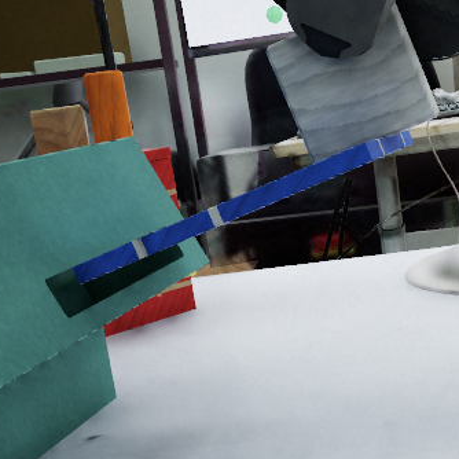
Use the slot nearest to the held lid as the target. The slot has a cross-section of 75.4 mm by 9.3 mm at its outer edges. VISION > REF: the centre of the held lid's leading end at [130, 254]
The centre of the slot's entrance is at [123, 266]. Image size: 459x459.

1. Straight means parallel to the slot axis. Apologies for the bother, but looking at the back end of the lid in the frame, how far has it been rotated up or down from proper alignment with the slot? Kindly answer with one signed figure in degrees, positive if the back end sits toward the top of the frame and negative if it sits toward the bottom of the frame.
-7°

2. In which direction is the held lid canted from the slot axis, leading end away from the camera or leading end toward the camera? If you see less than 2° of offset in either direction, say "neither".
neither
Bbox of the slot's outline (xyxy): [43, 225, 184, 318]
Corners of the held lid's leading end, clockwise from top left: [70, 267], [172, 229], [178, 243], [78, 285]
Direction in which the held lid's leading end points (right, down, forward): [-0.91, 0.35, 0.20]
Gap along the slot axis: 3 mm
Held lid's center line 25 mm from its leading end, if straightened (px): [217, 202]
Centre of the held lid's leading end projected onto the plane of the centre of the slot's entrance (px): [119, 261]
